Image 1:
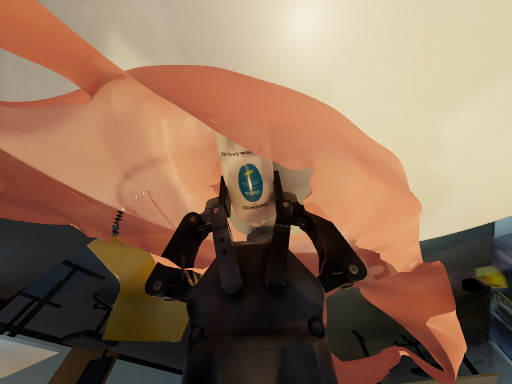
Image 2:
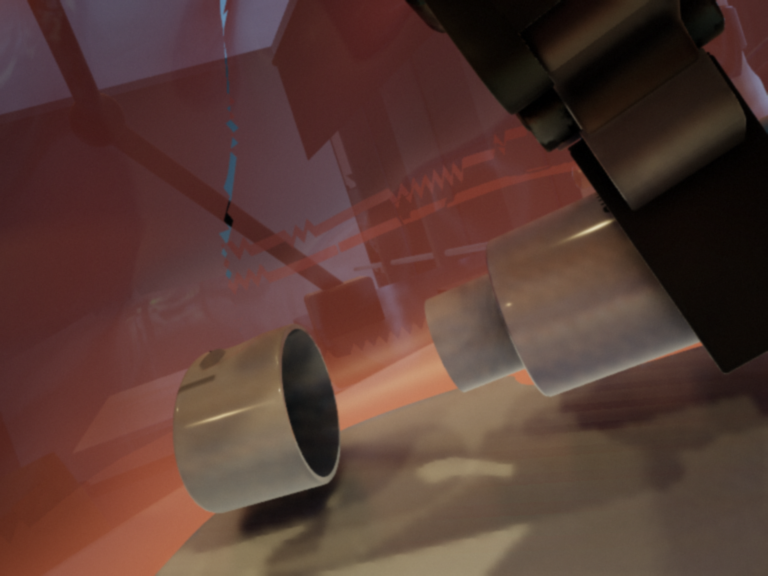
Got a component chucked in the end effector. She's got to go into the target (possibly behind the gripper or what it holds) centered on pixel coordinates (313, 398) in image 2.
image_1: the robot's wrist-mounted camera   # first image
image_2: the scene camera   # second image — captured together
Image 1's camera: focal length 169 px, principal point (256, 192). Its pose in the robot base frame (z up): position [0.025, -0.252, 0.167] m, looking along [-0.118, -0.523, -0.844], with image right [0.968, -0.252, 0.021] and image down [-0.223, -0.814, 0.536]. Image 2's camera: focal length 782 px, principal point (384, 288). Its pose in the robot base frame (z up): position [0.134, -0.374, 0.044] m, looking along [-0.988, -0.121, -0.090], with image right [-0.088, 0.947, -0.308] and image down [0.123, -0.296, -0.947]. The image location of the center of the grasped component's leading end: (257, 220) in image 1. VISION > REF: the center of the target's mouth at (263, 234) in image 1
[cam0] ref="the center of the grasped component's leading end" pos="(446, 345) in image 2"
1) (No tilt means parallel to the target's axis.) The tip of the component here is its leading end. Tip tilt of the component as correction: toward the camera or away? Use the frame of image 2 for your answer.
As correction, the tip should be tilted 10° toward the camera.
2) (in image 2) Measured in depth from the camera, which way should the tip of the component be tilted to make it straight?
Toward the camera
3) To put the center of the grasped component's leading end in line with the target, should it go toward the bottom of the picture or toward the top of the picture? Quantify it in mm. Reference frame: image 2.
2.0 mm down
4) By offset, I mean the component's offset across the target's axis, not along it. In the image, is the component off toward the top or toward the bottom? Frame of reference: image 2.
Top
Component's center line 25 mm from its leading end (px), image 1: (254, 205)
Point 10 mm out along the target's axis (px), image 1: (261, 228)
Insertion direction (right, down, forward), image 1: [0.29, 0.80, 0.52]
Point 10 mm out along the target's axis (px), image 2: (364, 382)
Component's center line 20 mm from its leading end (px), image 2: (550, 302)
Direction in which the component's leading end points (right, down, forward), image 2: [-0.89, 0.39, 0.25]
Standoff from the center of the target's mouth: 26.2 mm
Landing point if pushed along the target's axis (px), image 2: (309, 387)
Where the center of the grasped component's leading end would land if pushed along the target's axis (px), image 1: (263, 235)
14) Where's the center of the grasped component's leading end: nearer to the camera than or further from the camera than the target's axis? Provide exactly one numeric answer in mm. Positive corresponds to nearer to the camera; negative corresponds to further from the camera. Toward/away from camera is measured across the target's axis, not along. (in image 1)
1.9
